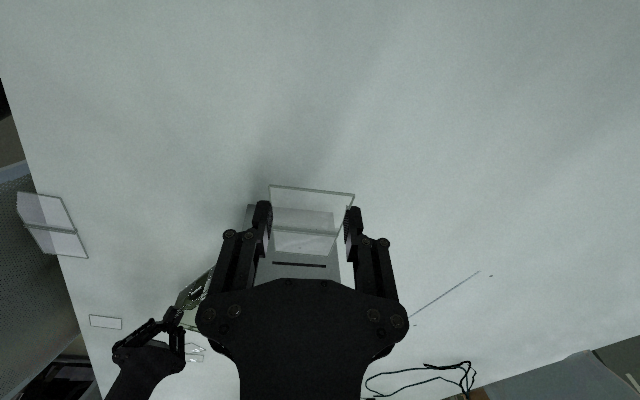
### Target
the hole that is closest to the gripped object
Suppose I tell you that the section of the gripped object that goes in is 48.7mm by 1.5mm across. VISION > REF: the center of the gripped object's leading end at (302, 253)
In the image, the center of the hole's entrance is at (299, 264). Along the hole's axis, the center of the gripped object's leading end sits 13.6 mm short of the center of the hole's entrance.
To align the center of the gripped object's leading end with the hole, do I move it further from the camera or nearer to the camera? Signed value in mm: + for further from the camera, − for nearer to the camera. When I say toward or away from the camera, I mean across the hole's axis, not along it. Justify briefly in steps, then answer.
Leading end at (302, 253), hole at (299, 264)
Gap along the axis ≈ 13.6 mm
Pushed straight in, it lands at (299, 262)
Its miss has a component of 2.3 px further from the camera
Scale that way ≈ 0.91 px/mm
Offset = 2.3 / 0.91 = 2.5 mm
Final answer: -2.5
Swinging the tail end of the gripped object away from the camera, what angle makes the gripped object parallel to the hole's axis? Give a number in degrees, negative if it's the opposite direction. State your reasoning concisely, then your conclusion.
If it were straight, the gripped object would be seen about 36° from end-on
It's seen about 19° from end-on
Its tail end leans 36 - 19 = 17° nearer to the camera, so its leading end points further from the camera
Final answer: 17
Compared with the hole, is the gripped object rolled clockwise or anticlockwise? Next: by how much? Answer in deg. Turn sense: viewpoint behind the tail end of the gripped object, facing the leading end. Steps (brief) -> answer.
Across its leading end, its midline runs from (275, 251) to (328, 256)
Matched to the hole, that would run from (274, 252) to (328, 254)
So it's rolled about 4° clockwise
Final answer: 4° clockwise
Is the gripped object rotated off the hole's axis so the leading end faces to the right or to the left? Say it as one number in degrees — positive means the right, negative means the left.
1
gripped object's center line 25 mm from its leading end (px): (303, 244)
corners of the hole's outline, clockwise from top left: (272, 261), (325, 265), (326, 267), (272, 264)
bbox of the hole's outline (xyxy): [272, 261, 326, 267]
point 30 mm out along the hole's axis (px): (304, 244)
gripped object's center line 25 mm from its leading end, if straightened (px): (306, 236)
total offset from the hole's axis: 2.5 mm
